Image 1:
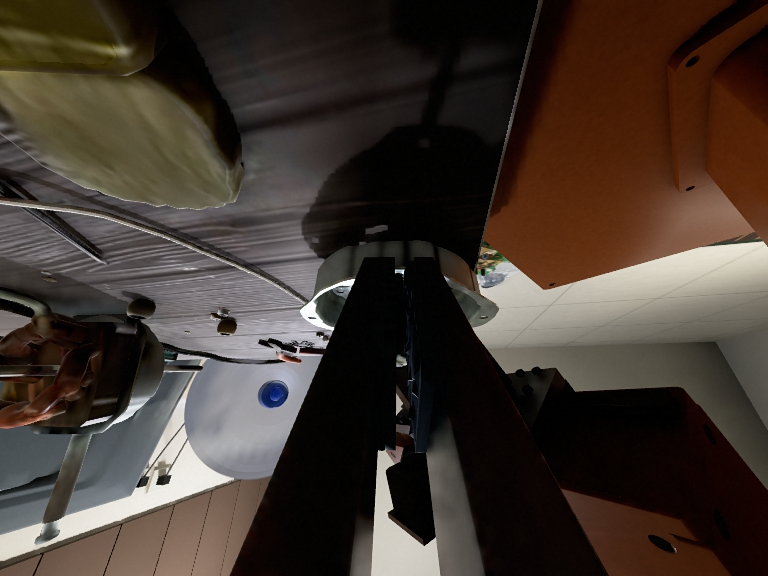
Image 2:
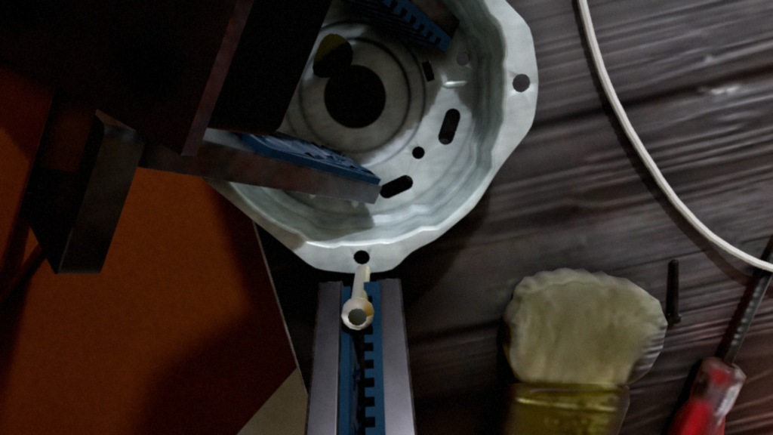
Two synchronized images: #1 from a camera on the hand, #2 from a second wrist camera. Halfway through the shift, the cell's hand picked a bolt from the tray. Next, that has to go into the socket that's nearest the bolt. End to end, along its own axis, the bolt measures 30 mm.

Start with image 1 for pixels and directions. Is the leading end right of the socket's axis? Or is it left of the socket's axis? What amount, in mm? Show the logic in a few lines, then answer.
Leading end at x=397, y=276, socket at x=398, y=276
Gap along the axis ≈ 2.0 mm
Pushed straight in, it lands at x=397, y=271
Its miss has a component of 0.6 px left
Scale that way ≈ 2.76 px/mm
Offset = 0.6 / 2.76 = 0.2 mm
Final answer: Left, 0.2 mm

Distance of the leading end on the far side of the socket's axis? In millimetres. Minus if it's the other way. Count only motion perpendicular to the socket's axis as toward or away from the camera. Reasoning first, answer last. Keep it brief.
Image 1: leading end at x=397, y=276, socket at x=398, y=276
Image 2: leading end at x=363, y=270, socket at x=361, y=257
Let g be the gap along the axis, d the offset away from image 1's camera, and s the offset to the right in image 1
s ≈ -0.2 mm
In image 1 it looks 0.3 mm out along the axis: 0.88 g + 0.48 d = 0.3
In image 2 it looks 3.4 mm out along the axis: 0.3 g - 0.92 d + 0.25 s = 3.4
Solving: g = 2.0 mm, d = -3.1 mm
Final answer: -3.1
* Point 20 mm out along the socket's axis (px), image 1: x=399, y=328
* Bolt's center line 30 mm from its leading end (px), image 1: x=398, y=364
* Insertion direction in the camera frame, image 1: [0.01, -0.90, 0.44]
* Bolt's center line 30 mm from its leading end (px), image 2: x=357, y=316
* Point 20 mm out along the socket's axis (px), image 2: x=357, y=282
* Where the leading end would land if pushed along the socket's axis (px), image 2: x=363, y=268

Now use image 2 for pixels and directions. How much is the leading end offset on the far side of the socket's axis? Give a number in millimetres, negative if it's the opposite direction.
3.0

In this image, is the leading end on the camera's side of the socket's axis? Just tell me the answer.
No
